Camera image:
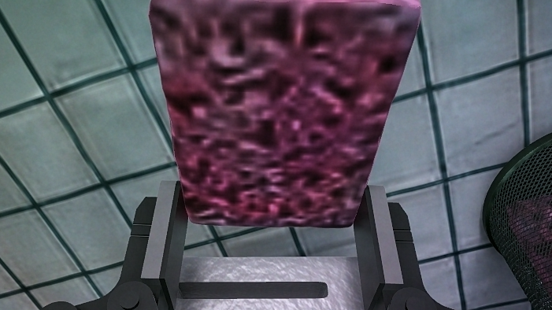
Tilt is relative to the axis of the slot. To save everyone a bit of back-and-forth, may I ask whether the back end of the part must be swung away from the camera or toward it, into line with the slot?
Toward

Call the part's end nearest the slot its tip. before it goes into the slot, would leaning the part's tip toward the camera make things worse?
yes

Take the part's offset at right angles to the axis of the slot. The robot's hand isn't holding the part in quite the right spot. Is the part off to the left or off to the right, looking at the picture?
It's off to the right.

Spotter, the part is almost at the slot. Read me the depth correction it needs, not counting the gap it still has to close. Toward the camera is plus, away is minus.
+16.5 mm
